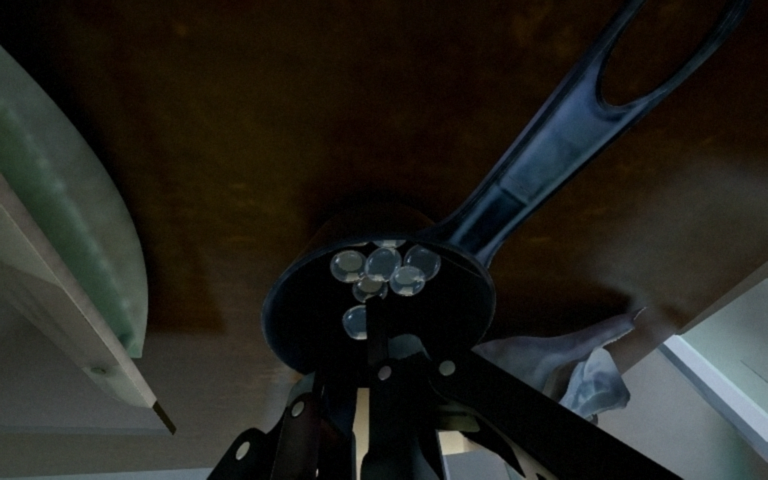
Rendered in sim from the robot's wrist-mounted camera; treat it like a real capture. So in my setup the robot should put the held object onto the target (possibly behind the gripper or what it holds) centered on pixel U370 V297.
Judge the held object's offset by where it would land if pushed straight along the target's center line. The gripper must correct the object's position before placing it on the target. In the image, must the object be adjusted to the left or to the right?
To the right
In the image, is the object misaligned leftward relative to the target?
Yes
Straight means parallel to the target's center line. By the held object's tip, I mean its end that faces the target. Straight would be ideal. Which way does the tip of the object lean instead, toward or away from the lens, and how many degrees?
Away from the lens, 10.0°
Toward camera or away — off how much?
2 mm away from the camera.
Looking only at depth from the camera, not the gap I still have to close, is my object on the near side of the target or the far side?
It's on the far side.
